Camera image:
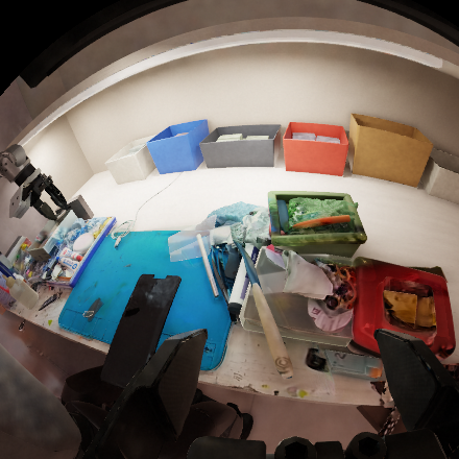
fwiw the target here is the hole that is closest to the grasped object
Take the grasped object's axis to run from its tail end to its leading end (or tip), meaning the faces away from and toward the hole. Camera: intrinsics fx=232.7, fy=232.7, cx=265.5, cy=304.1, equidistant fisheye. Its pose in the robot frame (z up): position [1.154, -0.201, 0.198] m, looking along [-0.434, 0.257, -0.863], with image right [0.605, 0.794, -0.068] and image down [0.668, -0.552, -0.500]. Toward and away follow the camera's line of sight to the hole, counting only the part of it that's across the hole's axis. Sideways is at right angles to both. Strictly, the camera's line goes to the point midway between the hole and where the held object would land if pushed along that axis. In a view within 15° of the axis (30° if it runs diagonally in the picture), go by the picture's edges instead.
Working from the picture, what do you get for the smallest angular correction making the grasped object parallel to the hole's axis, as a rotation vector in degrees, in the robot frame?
[0, -1, -7]
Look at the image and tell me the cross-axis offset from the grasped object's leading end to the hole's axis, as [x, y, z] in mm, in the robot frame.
[-7.7, -13.6, -7.1]
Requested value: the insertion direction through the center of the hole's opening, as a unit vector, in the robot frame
[-0.87, 0.49, 0.00]
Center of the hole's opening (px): (65, 209)
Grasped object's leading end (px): (62, 212)
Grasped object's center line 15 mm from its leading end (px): (60, 216)
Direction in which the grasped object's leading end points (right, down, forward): [-0.26, -0.83, 0.49]
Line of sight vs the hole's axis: 46 degrees
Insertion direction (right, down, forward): [-0.14, -0.85, 0.50]
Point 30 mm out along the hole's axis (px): (59, 217)
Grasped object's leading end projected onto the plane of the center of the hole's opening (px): (67, 205)
